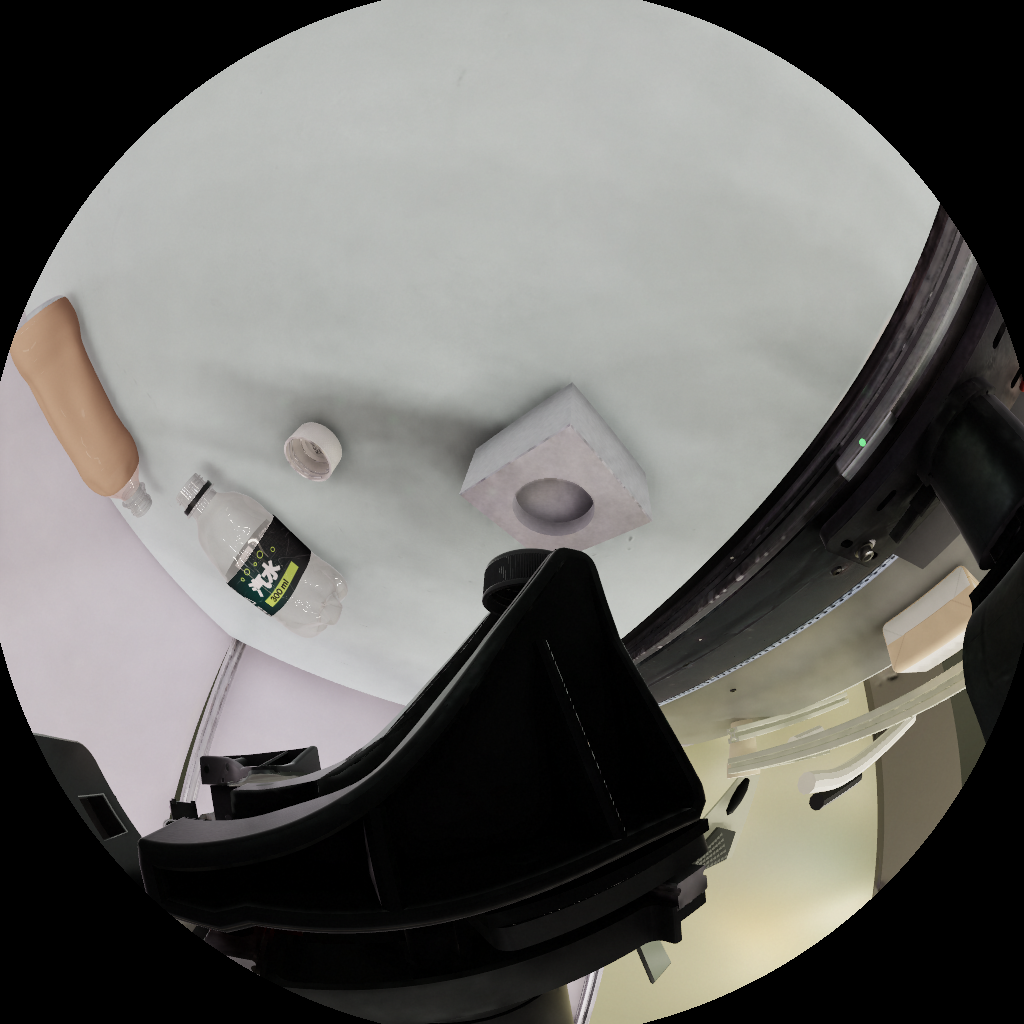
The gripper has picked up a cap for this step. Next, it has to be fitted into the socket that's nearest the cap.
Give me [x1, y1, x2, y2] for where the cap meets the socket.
[420, 420, 610, 610]
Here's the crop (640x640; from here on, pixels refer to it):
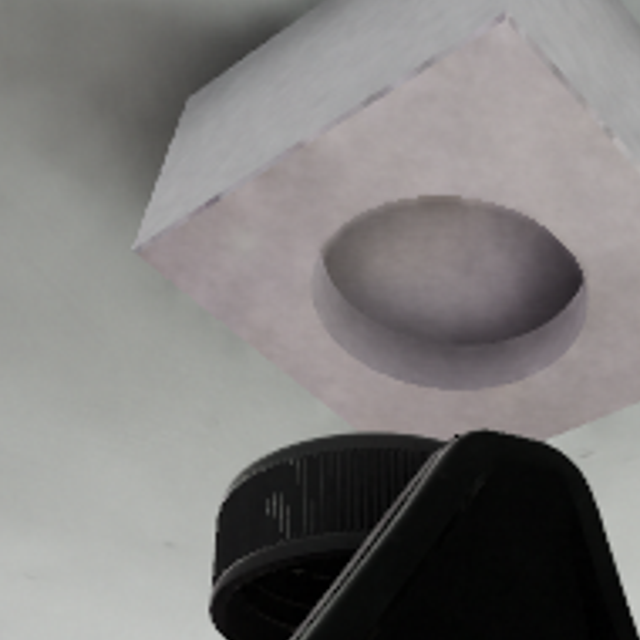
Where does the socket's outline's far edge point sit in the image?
[435, 388]
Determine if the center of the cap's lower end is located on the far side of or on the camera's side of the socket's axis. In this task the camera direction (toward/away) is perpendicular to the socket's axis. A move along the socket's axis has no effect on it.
camera's side
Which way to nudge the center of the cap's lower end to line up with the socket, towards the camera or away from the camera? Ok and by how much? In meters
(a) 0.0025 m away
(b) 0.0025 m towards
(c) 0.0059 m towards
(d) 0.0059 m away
a
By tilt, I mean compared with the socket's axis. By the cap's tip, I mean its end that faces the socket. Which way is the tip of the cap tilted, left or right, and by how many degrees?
Left, 8 degrees
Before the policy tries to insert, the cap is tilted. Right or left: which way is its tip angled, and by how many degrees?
Left, 8 degrees
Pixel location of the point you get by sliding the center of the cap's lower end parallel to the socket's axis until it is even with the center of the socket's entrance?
[402, 279]
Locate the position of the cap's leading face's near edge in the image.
[378, 423]
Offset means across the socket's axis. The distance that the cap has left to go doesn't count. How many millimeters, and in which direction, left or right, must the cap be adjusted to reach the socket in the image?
5.6 mm, right
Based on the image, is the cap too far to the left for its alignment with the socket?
Yes
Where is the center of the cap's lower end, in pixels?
[369, 502]
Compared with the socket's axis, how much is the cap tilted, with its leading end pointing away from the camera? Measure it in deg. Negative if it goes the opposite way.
-5
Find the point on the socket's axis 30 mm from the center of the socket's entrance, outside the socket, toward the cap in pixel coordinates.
[424, 517]
